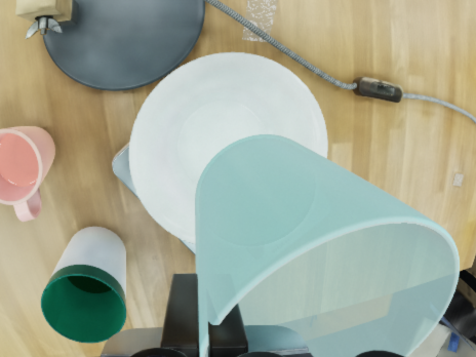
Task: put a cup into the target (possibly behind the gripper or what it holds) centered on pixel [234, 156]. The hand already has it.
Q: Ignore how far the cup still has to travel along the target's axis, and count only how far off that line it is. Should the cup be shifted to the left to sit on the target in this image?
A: No
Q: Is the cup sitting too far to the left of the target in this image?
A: Yes
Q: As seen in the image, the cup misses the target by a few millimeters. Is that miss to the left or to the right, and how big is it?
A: To the left, 14.4 mm
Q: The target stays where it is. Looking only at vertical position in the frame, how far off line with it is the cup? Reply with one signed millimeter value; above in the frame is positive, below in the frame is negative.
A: +8.7 mm
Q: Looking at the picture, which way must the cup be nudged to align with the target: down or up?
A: Down
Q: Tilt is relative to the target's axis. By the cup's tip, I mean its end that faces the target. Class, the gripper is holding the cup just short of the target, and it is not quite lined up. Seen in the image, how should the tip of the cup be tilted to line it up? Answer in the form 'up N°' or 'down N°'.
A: down 8°
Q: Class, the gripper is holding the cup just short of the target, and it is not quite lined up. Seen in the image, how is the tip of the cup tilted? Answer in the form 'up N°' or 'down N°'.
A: up 8°
